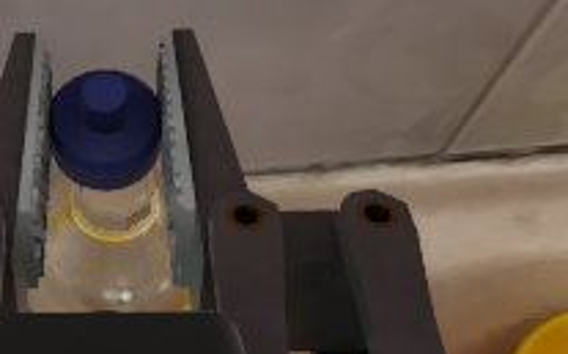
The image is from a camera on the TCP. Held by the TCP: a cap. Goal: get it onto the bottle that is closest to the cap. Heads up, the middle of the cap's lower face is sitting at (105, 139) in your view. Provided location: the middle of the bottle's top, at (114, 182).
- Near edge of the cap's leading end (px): (105, 191)
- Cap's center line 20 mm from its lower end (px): (104, 96)
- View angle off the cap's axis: 26°
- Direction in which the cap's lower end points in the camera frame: [0.04, 0.45, 0.89]
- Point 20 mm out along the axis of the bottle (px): (115, 138)
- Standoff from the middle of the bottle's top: 14.8 mm
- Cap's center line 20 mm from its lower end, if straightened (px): (105, 87)
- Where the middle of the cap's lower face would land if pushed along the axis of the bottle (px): (105, 171)
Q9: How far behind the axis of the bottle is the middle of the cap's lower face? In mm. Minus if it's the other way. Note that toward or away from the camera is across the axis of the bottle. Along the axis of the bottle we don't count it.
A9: 2.9
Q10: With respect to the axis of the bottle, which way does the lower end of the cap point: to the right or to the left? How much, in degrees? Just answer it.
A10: Right, 1°
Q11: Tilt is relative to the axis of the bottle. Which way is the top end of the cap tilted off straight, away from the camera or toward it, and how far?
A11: Toward the camera, 6 degrees
